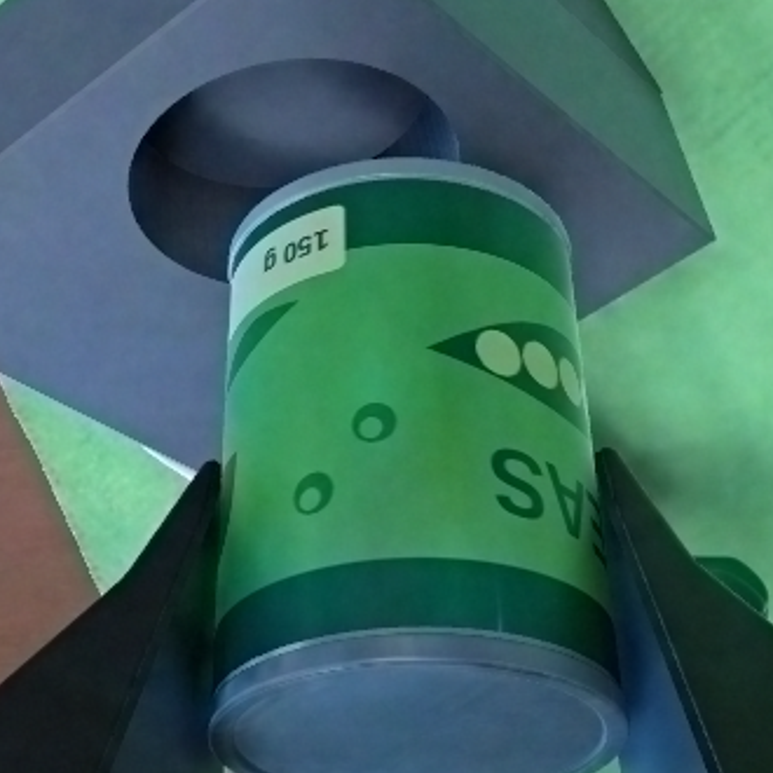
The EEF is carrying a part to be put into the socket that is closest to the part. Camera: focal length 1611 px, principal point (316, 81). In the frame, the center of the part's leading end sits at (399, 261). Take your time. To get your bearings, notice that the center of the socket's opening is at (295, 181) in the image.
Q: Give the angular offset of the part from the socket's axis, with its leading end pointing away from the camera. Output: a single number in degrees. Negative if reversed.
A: -4

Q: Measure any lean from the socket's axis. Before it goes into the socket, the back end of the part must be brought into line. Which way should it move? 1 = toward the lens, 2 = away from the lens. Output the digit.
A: 1

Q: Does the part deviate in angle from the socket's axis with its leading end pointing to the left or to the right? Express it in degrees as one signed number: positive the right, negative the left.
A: 7

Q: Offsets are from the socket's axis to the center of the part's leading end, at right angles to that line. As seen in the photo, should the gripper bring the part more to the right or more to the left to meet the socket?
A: It should bring it more to the left.

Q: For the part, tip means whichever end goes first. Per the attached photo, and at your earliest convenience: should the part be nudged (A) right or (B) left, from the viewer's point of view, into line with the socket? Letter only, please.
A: B

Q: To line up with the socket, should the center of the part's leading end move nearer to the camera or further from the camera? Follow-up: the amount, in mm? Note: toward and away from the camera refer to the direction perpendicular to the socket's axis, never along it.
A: nearer, 3.2 mm

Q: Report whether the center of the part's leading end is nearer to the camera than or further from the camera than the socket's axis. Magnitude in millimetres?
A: further, 3.2 mm

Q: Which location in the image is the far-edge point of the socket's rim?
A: (315, 284)

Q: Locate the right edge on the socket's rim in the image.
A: (459, 153)

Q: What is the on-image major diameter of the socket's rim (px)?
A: 333 px

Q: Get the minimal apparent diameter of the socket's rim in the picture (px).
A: 226 px

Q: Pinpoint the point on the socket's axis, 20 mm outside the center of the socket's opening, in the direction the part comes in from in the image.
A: (311, 297)

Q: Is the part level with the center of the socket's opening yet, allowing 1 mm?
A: no

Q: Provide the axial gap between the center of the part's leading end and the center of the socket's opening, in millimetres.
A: 14.1 mm

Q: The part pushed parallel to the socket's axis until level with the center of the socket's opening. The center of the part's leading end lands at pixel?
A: (383, 182)
